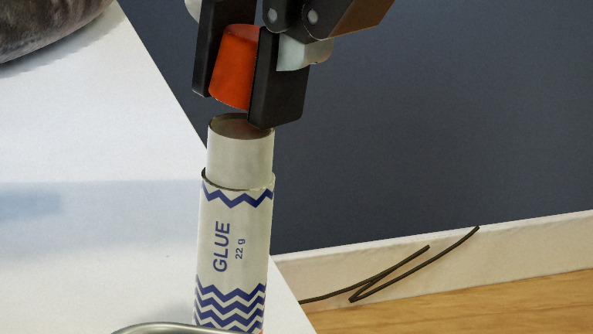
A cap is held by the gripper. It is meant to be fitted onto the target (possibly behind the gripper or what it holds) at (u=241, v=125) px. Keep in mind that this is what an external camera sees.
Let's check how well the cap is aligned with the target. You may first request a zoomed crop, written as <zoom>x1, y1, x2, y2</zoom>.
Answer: <zoom>170, 40, 310, 180</zoom>
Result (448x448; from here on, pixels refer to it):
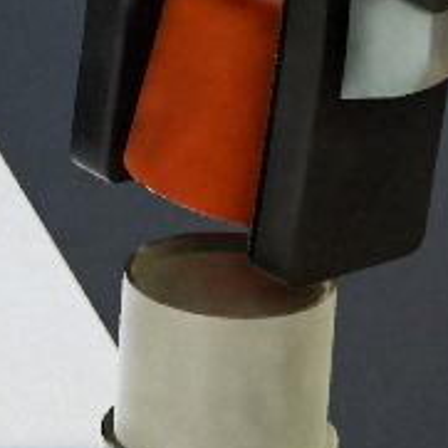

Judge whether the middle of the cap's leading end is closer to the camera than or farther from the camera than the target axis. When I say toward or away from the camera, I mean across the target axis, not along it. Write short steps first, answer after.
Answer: Bottom at (240, 190), target at (230, 274)
Gap along the axis ≈ 4.6 mm
Pushed straight on, it lands at (237, 227)
Its miss has a component of 47.4 px farther from the camera
Scale that way ≈ 3.6 px/mm
Offset = 47.4 / 3.6 = 13.2 mm
=> Farther

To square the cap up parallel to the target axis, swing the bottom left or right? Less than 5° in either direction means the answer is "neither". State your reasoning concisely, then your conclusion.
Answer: Bottom at (240, 190)
10 mm back along its center line: (262, 106)
If it were straight, that would be at (246, 107)
The difference has a component of 16.0 px right
At about 8.99 px/mm, that's 16.0 / 8.99 = 1.8 mm
Its tail end leans asin(1.8 / 10) = 10° that way, so its bottom points left
=> Right

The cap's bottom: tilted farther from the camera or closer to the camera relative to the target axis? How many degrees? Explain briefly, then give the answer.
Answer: If it were straight, the cap would be seen about 67° from end-on
It's seen about 74° from end-on
Its tail end leans 74 - 67 = 7° farther from the camera, so its bottom points closer to the camera
=> 7° closer
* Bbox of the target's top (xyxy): [124, 231, 337, 319]
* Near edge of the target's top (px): (227, 318)
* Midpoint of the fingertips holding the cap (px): (245, 209)
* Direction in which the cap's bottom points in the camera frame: [-0.25, 0.92, 0.31]
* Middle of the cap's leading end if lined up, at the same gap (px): (233, 236)
